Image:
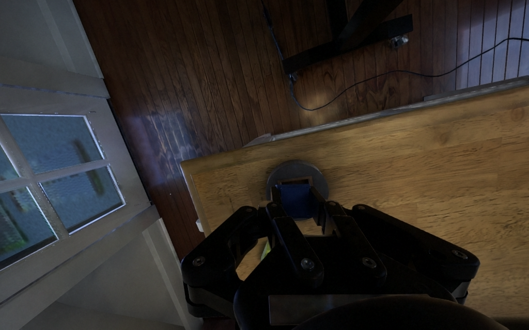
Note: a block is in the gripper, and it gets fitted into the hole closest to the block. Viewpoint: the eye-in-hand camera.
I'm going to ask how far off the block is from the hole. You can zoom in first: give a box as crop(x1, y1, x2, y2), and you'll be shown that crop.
crop(230, 150, 330, 250)
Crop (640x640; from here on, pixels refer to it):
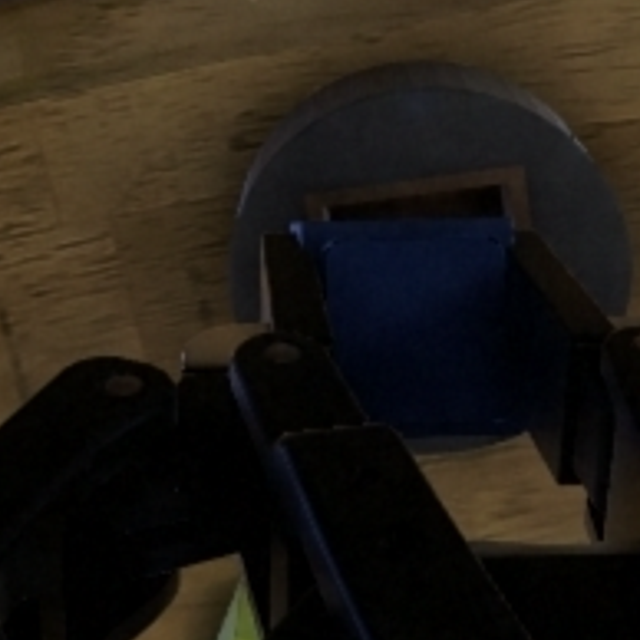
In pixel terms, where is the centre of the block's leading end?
[388, 316]
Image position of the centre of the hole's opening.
[426, 280]
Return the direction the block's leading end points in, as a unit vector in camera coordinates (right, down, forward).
[-0.02, 0.12, 0.99]
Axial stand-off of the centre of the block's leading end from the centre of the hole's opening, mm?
19.1 mm
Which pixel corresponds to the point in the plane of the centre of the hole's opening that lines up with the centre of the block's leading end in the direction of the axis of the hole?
[383, 269]
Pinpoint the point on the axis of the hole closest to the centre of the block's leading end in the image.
[436, 329]
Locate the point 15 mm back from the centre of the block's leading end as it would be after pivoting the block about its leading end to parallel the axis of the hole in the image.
[393, 361]
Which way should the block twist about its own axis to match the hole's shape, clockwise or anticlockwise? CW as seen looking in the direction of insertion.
Anticlockwise
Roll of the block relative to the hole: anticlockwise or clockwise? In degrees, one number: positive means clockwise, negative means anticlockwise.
8
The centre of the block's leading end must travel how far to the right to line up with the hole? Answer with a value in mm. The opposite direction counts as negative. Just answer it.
7.4
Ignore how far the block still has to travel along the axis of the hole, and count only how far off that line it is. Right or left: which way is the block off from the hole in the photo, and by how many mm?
Left, 7.4 mm
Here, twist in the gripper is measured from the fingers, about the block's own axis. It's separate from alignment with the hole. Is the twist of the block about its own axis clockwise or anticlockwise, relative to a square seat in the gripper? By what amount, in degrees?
1° anticlockwise
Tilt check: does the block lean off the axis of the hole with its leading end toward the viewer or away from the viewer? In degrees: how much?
20° away
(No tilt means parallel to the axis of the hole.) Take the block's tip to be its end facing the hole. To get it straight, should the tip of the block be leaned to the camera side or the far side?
Lean it 20° to the camera side.
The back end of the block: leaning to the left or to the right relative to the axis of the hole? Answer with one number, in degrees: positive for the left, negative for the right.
-10
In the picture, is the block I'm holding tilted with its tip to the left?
Yes
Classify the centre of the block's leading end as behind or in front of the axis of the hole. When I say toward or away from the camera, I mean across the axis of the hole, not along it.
In front
